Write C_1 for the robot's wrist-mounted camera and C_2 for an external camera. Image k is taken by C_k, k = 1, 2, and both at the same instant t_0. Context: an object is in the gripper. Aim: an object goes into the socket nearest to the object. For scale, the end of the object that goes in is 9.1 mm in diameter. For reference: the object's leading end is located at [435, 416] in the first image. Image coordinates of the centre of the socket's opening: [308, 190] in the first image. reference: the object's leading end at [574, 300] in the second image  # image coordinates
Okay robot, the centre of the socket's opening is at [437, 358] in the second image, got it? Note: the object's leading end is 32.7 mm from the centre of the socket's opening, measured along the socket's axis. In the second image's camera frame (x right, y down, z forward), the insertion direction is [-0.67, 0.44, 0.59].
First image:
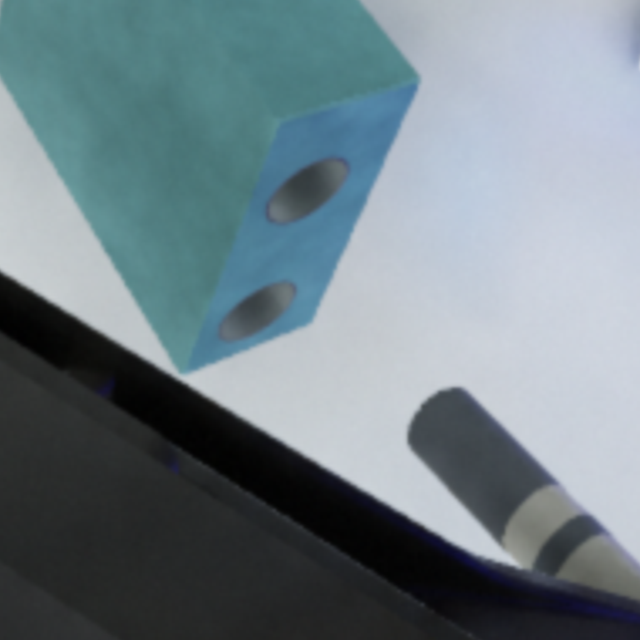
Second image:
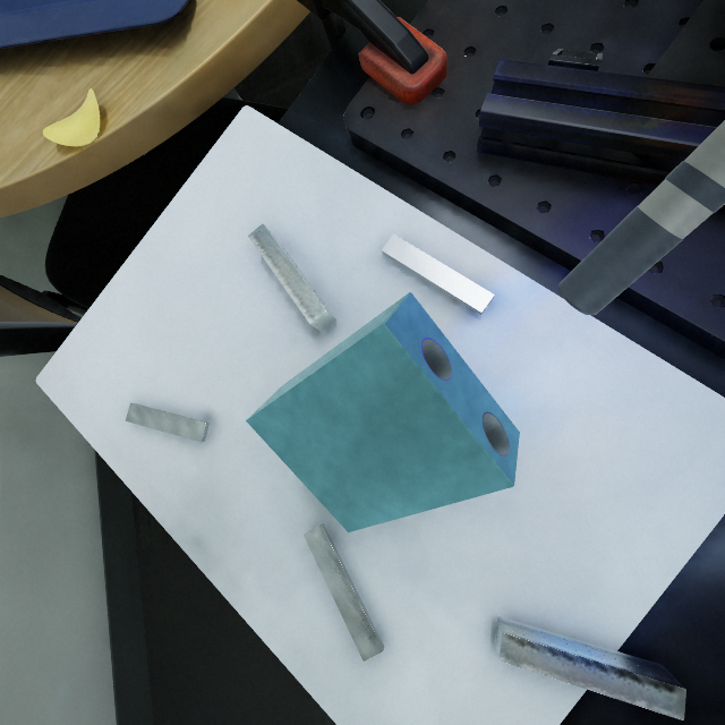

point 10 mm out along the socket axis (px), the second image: [470, 339]
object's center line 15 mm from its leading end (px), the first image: [516, 500]
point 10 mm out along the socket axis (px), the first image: [350, 250]
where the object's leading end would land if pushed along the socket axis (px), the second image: [443, 371]
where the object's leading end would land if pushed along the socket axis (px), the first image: [291, 210]

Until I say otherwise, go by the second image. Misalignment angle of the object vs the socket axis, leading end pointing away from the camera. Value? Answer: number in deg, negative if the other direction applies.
8

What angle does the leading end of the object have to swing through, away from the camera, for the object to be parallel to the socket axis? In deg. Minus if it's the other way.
-8
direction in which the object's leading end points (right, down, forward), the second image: [-0.44, 0.63, 0.65]
